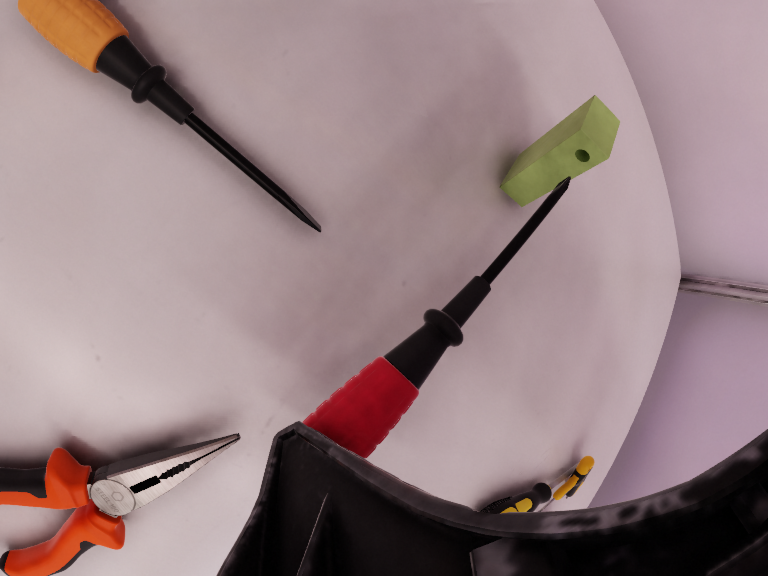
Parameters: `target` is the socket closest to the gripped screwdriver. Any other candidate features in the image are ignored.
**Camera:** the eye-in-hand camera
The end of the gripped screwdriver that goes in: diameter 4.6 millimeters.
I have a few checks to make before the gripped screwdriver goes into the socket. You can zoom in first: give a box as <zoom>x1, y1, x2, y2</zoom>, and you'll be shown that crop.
<zoom>530, 130, 630, 230</zoom>
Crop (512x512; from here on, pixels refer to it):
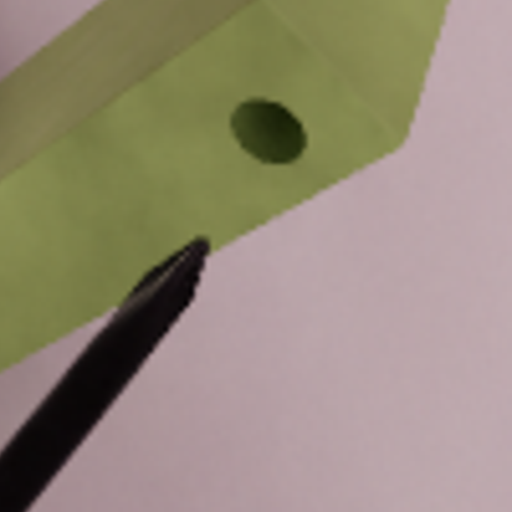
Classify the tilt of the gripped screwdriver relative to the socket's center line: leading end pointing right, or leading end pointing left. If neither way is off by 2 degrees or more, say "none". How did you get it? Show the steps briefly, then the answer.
Leading end at x=203, y=242
30 mm back along its center line: x=33, y=457
If it were straight, that would be at x=87, y=492
The difference has a component of 63.4 px left
At about 12.89 px/mm, that's 63.4 / 12.89 = 4.9 mm
Its tail end leans asin(4.9 / 30) = 9° that way, so its leading end points right
So: Right
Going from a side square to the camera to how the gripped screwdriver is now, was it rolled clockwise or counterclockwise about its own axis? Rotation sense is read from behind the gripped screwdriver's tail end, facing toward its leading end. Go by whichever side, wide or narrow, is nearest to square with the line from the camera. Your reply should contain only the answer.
Clockwise
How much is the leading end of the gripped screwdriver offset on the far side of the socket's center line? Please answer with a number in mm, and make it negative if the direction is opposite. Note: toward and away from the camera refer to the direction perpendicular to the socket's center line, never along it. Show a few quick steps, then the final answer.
Leading end at x=203, y=242, socket at x=268, y=132
Gap along the axis ≈ 12.6 mm
Pushed straight in, it lands at x=242, y=154
Its miss has a component of 32.0 px away from the camera
Scale that way ≈ 8.05 px/mm
Offset = 32.0 / 8.05 = 4.0 mm
So: +4.0
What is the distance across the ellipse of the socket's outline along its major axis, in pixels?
80 px
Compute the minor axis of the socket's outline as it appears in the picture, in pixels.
58 px
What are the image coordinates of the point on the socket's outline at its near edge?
x=280, y=104
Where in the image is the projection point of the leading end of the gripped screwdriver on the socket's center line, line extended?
x=230, y=220
